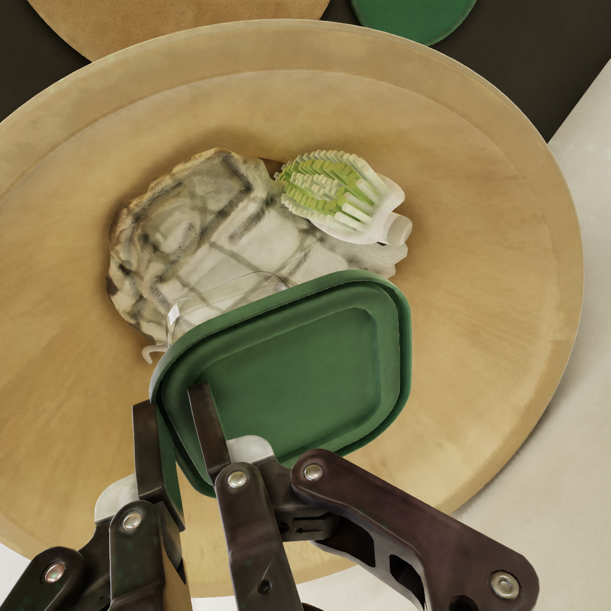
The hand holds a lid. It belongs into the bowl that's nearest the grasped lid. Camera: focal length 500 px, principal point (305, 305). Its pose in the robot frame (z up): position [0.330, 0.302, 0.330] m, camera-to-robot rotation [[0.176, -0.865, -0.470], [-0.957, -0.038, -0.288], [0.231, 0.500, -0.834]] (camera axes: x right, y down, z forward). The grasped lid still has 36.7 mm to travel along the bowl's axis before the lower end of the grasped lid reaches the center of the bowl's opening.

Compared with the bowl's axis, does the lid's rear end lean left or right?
Right
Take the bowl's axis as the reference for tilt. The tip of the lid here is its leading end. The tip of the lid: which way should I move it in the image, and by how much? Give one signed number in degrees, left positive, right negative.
-8°
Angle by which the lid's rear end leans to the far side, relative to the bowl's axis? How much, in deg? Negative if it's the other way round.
+9
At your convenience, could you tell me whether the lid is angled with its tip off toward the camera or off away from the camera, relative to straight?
Toward
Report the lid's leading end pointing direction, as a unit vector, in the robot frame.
[0.08, 0.19, -0.98]
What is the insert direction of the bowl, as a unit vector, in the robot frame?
[0.00, 0.00, -1.00]
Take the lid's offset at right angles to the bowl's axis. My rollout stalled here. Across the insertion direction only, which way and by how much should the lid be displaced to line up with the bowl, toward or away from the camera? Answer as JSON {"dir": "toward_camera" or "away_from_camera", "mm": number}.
{"dir": "away_from_camera", "mm": 34}
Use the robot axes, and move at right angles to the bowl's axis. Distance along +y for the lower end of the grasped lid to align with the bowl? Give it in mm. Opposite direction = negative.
-13
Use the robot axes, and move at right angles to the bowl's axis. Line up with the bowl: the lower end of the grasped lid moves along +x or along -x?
-x
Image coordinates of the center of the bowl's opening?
(292, 391)
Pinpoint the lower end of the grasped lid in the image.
(292, 389)
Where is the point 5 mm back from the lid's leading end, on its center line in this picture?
(297, 399)
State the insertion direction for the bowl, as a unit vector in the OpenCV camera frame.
[-0.23, -0.50, 0.83]
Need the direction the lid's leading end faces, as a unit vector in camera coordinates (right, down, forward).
[-0.39, -0.57, 0.72]
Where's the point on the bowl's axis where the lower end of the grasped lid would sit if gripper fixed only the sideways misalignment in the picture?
(311, 448)
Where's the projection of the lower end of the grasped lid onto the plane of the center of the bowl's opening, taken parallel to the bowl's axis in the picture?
(275, 336)
